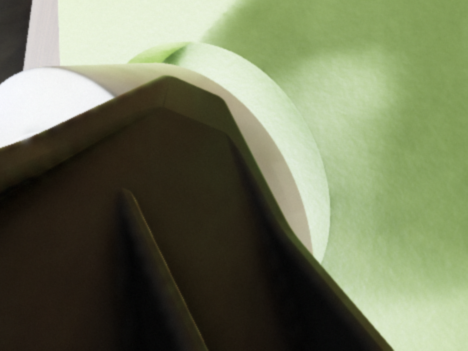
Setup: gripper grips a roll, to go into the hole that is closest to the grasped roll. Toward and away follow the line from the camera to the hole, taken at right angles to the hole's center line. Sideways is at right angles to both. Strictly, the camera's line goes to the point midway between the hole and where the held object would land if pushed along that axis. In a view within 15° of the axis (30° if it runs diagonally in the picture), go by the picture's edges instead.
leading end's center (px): (157, 225)
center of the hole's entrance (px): (190, 180)
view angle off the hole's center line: 39°
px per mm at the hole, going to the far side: 3.2
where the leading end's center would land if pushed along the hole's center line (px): (220, 197)
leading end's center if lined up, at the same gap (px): (126, 205)

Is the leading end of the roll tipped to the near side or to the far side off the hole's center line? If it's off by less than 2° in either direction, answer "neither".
neither

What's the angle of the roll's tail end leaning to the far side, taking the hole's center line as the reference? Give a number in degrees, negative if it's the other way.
0

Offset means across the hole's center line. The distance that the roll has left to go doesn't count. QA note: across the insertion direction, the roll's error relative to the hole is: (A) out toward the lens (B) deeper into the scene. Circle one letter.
A

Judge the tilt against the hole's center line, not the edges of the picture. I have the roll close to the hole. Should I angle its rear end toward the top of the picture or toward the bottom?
Bottom

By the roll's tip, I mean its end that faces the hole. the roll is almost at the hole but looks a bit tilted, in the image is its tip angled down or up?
its tip is angled down.
